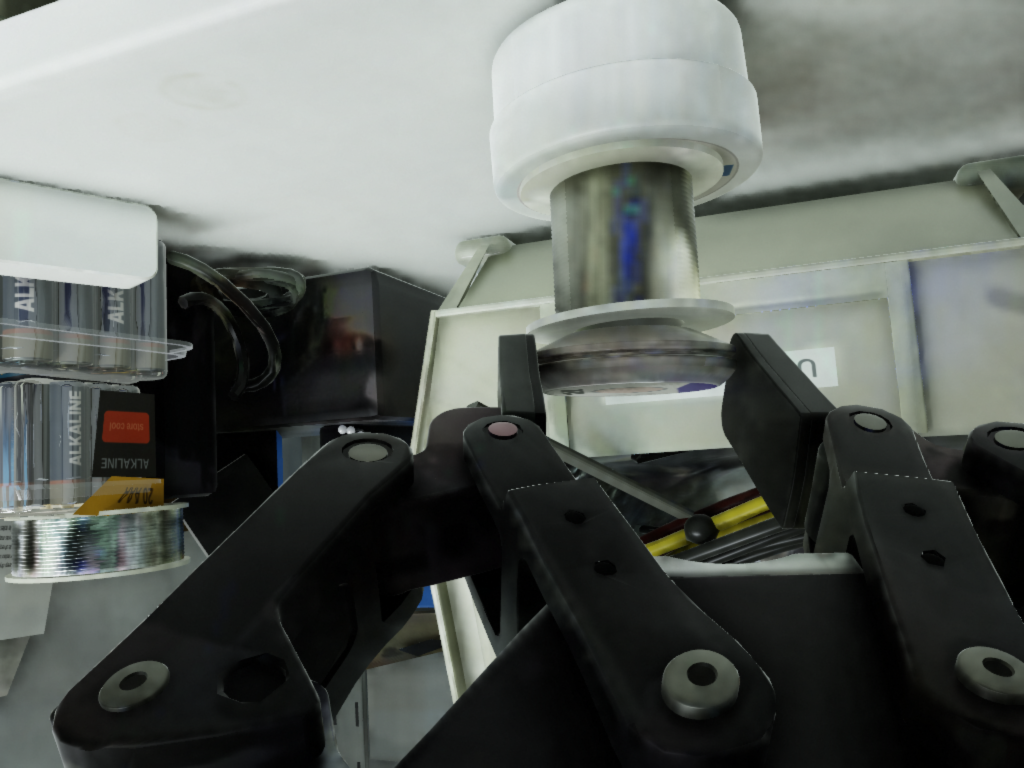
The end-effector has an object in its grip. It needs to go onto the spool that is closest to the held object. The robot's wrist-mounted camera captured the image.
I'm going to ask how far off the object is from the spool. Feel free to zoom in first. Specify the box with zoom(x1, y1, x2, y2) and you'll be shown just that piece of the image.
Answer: zoom(400, 100, 840, 540)
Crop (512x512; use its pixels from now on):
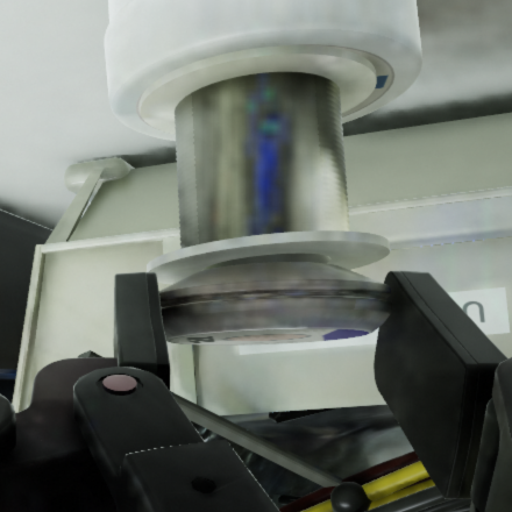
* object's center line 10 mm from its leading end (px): [268, 330]
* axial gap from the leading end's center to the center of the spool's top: 1.7 mm
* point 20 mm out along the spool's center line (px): [273, 377]
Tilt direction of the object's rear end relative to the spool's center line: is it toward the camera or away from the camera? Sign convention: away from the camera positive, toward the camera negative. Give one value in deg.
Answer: +1
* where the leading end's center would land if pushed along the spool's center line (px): [265, 264]
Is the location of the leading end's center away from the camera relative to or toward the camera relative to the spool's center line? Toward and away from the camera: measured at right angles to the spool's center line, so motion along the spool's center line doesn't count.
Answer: toward
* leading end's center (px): [266, 273]
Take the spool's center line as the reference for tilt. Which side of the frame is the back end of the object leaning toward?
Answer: Left
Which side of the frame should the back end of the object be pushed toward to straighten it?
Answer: Right
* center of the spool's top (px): [265, 266]
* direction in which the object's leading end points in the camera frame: [-0.03, -1.00, 0.09]
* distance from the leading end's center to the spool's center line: 3.0 mm
